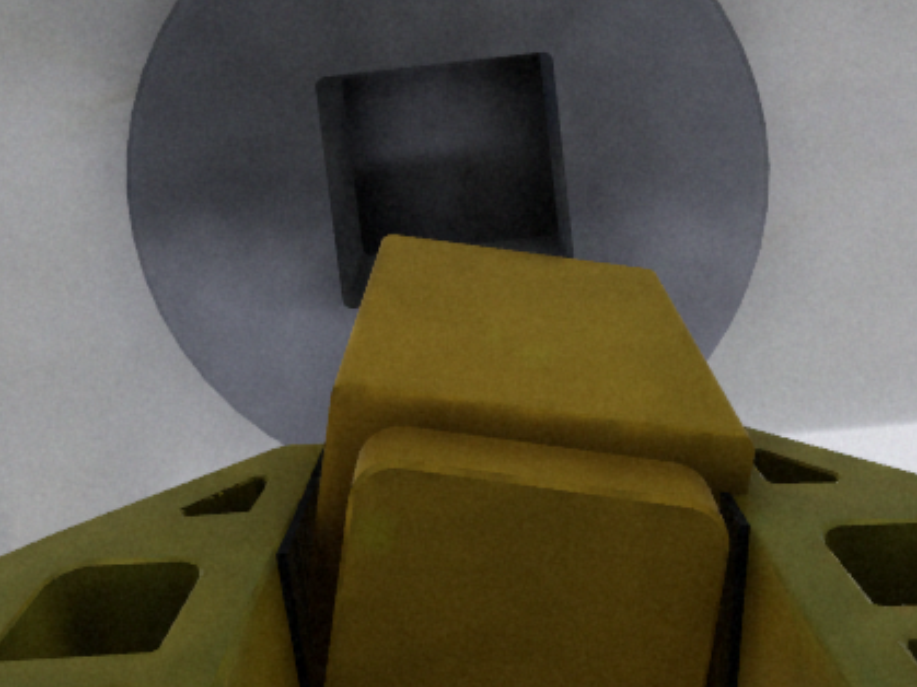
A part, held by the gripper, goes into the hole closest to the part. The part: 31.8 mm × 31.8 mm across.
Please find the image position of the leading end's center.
(501, 382)
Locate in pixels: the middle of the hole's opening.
(446, 181)
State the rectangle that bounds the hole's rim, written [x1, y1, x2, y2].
[314, 51, 577, 309]
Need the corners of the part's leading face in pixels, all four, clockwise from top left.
(382, 232), (658, 269), (617, 529), (349, 493)
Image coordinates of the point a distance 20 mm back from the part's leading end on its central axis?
(507, 477)
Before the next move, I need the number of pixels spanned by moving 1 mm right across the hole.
7.1
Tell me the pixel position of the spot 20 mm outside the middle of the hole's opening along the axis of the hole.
(443, 217)
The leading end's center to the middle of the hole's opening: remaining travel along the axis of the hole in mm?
Unclear from nearly end-on: roughly 13 to 28 mm. A side view would settle it.
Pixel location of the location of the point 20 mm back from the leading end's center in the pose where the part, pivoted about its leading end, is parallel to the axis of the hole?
(509, 472)
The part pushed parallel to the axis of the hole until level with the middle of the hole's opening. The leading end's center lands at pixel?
(495, 308)
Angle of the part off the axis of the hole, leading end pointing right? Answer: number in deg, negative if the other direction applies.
1
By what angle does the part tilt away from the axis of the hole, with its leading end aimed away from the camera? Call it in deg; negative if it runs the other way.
-1
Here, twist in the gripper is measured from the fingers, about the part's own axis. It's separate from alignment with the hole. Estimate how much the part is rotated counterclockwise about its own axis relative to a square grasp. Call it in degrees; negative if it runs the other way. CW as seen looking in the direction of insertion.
-10
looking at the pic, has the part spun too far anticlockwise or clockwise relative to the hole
clockwise
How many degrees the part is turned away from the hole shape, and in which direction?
14° clockwise
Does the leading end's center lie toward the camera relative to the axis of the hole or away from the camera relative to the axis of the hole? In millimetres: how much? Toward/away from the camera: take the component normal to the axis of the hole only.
18.3 mm away
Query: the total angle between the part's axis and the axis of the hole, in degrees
1
